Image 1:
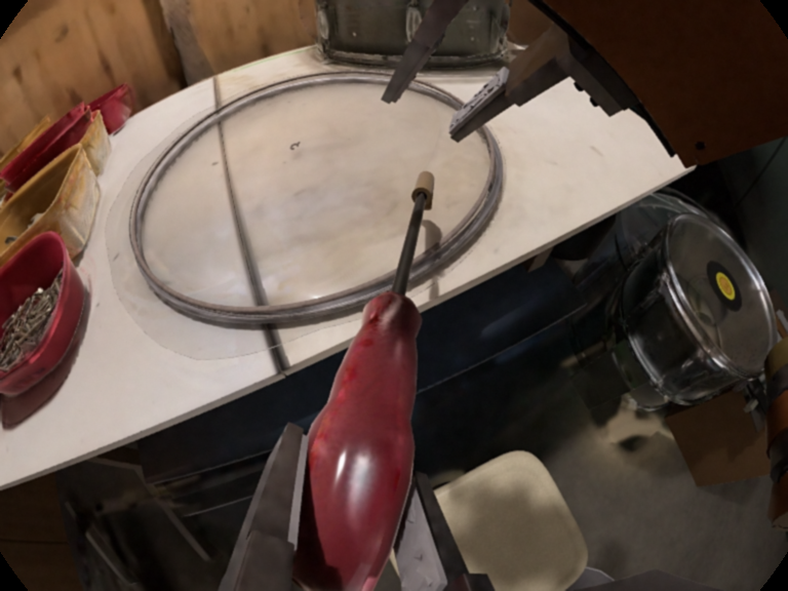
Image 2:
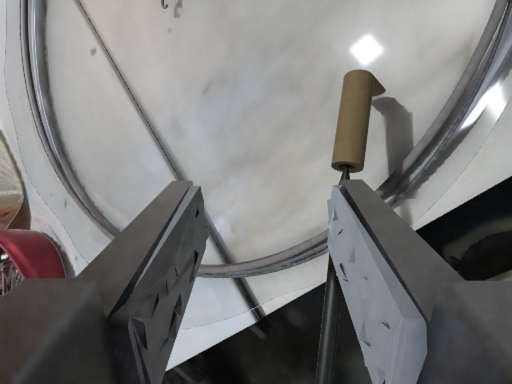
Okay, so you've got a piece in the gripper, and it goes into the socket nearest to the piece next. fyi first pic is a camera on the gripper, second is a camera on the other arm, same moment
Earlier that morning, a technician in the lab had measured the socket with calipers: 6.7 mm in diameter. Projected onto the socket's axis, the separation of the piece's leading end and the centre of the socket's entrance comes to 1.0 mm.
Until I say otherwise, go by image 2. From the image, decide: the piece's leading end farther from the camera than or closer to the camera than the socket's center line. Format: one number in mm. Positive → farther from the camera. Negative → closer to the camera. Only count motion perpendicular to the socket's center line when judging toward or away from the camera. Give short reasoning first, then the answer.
Image 2: leading end at [346, 168], socket at [347, 167]
Image 1: leading end at [422, 194], socket at [421, 196]
Let g be the gap along the axis, d the offset away from image 2's camera, and s the offset to the right in image 2
s ≈ -0.2 mm
In image 2 it looks 0.3 mm out along the axis: 0.93 g + 0.36 d = 0.3
In image 1 it looks -1.5 mm out along the axis: 0.33 g + 0.93 d + 0.13 s = -1.5
Solving: g = 1.1 mm, d = -2.0 mm
Answer: -2.0
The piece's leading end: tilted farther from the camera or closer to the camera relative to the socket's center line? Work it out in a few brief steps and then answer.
If it were straight, the piece would be seen about 69° from end-on
It's seen about 77° from end-on
Its rear end leans 77 - 69 = 8° farther from the camera, so its leading end points closer to the camera
Answer: closer
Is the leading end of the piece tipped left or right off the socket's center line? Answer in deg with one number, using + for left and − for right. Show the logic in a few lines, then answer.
Leading end at [346, 168]
50 mm back along its center line: [332, 302]
If it were straight, that would be at [328, 303]
The difference has a component of 3.8 px right
At about 2.94 px/mm, that's 3.8 / 2.94 = 1.3 mm
Its rear end leans asin(1.3 / 50) = 1° that way, so its leading end points left
Answer: 1
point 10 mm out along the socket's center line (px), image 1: [420, 202]
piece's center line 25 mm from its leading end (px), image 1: [417, 215]
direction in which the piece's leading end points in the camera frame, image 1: [0.18, -0.70, 0.69]
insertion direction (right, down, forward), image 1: [0.16, -0.59, 0.79]
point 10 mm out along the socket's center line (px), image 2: [343, 191]
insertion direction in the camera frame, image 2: [0.19, -0.95, 0.25]
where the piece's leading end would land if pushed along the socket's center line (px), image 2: [346, 165]
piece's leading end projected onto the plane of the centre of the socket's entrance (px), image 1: [422, 193]
